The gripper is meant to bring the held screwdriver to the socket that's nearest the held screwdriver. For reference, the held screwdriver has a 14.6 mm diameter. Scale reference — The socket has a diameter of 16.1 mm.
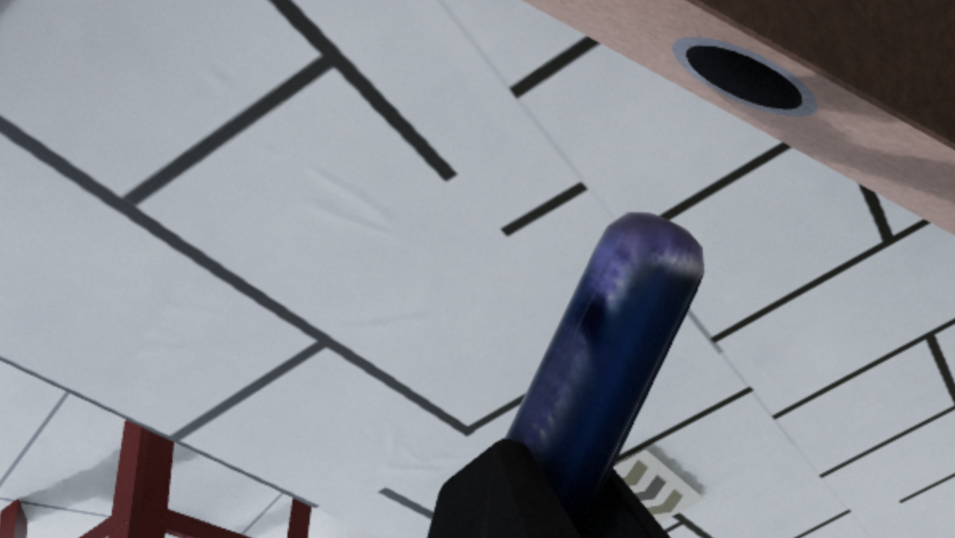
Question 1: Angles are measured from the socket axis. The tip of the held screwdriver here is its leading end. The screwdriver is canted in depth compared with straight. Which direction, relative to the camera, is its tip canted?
Toward the camera
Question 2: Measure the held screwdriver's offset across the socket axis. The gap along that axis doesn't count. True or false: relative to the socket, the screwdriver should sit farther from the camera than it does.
False
